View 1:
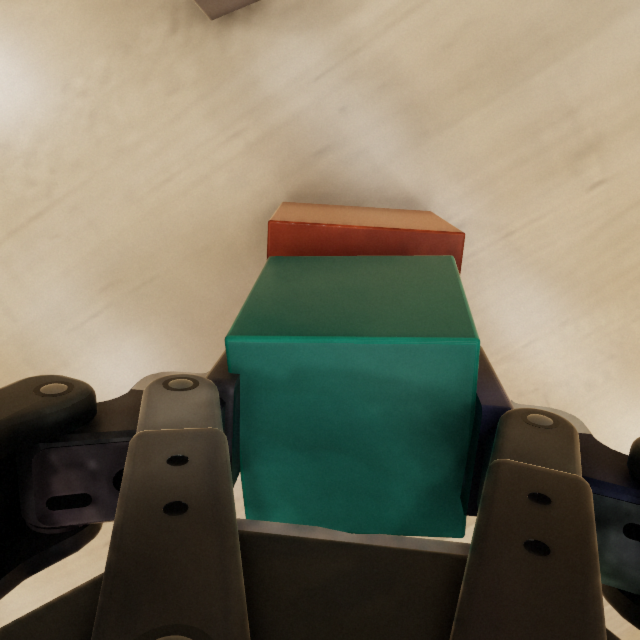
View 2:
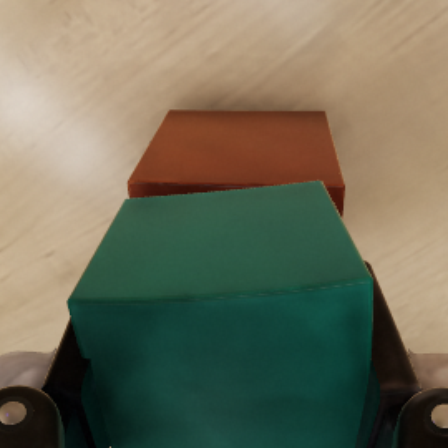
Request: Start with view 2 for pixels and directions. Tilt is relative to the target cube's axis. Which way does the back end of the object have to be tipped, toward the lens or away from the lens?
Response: Away from the lens
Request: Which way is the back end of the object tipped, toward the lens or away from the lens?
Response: Toward the lens
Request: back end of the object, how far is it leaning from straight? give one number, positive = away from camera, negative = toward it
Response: -9°
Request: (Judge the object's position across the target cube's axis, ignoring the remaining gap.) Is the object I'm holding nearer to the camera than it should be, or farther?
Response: It's nearer than it should be.
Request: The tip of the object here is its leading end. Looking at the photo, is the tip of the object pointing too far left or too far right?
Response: It's pointing too far left.
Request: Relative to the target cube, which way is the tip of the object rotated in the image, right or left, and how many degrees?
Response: Left, 3 degrees
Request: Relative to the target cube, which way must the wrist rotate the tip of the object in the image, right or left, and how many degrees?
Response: Right, 3 degrees
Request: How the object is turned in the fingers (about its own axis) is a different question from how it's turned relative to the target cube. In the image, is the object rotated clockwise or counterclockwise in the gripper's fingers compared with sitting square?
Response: counterclockwise
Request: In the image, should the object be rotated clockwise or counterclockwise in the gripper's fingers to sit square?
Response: clockwise
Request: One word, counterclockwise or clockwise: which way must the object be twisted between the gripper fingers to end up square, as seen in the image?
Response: clockwise
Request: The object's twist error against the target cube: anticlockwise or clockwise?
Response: The twist error is anticlockwise.
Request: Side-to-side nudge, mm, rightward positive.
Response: 1 mm
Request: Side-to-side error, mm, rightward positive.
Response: -1 mm
